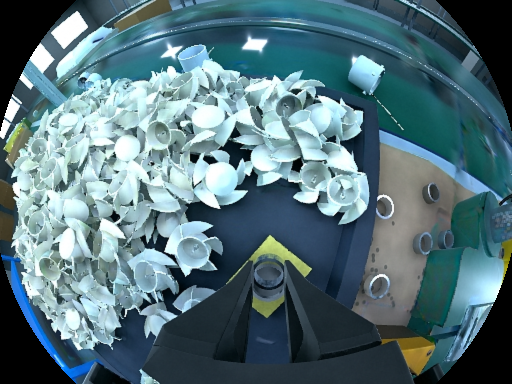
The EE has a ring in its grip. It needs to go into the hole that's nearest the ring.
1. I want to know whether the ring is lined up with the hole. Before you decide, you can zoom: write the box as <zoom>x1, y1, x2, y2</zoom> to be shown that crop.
<zoom>220, 220, 330, 330</zoom>
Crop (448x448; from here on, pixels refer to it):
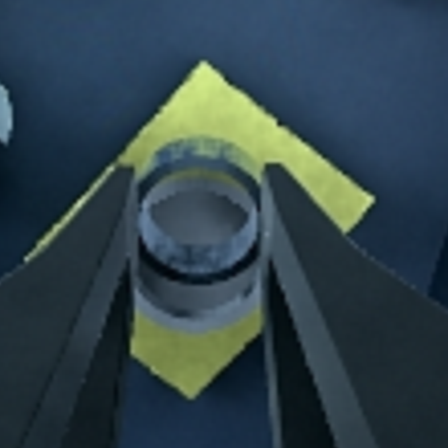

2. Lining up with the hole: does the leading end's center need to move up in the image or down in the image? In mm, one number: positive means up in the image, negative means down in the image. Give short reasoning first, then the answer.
Leading end at x=200, y=198, hole at x=195, y=256
Gap along the axis ≈ 6.1 mm
Pushed straight in, it lands at x=201, y=194
Its miss has a component of 61.7 px up in the image
Scale that way ≈ 5.2 px/mm
Offset = 61.7 / 5.2 = 11.9 mm
Answer: -11.9

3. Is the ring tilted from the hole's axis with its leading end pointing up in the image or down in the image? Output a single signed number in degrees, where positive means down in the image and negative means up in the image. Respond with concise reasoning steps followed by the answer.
Leading end at x=200, y=198
10 mm back along its center line: x=198, y=220
If it were straight, that would be at x=198, y=205
The difference has a component of 15.0 px down in the image
At about 5.9 px/mm, that's 15.0 / 5.9 = 2.5 mm
Its back end leans asin(2.5 / 10) = 14° that way, so its leading end points up in the image
Answer: -14

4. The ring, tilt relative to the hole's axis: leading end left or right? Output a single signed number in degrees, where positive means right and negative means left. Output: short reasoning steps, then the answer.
Leading end at x=200, y=198
10 mm back along its center line: x=198, y=220
If it were straight, that would be at x=198, y=205
The difference has a component of 0.2 px left
At about 6.15 px/mm, that's 0.2 / 6.15 = 0.0 mm
Its back end leans asin(0.0 / 10) = 0° that way
Answer: 0

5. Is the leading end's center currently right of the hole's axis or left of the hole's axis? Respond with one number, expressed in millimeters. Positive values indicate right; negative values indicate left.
1.0

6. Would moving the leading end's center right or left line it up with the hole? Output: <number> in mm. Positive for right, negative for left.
-1.0

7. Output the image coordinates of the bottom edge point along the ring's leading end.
x=200, y=257

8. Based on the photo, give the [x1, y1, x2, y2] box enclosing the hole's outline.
[127, 191, 263, 319]

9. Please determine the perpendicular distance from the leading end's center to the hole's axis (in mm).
11.9 mm
